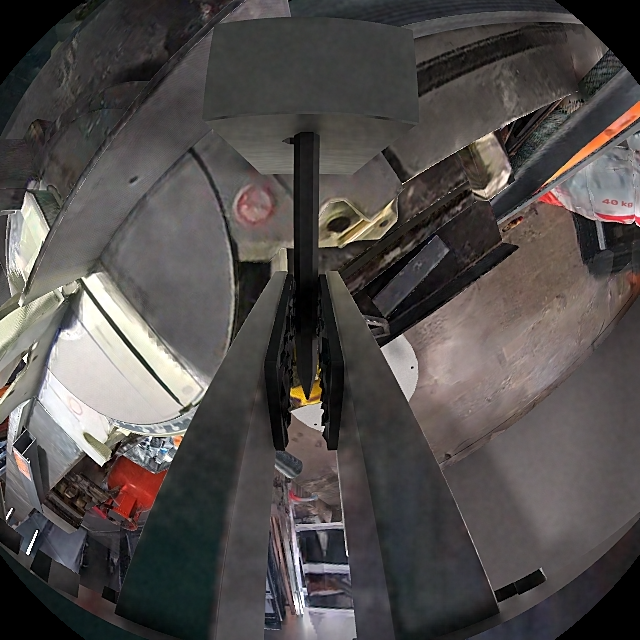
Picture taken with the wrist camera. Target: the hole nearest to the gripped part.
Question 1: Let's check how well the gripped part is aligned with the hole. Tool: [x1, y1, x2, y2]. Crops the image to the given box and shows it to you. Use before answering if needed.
[240, 80, 400, 240]
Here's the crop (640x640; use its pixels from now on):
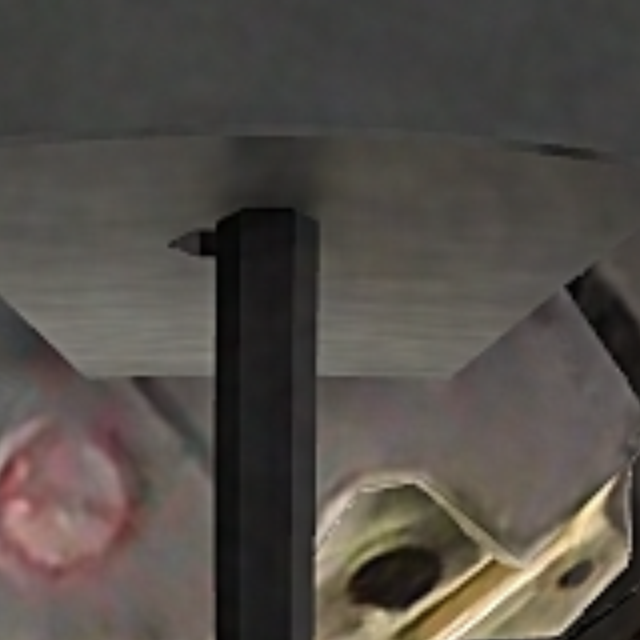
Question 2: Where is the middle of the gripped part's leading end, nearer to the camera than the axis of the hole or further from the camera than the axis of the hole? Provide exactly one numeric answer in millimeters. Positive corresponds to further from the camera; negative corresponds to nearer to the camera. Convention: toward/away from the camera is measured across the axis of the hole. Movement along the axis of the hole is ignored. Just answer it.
-8.9
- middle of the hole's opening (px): (226,244)
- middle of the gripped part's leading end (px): (267,217)
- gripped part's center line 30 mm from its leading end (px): (264,591)
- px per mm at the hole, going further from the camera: 3.1
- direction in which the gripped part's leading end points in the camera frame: [0.01, -0.92, -0.39]
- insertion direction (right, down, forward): [0.01, -0.93, -0.37]
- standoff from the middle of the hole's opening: 0.3 mm
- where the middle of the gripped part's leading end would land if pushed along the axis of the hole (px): (267,214)
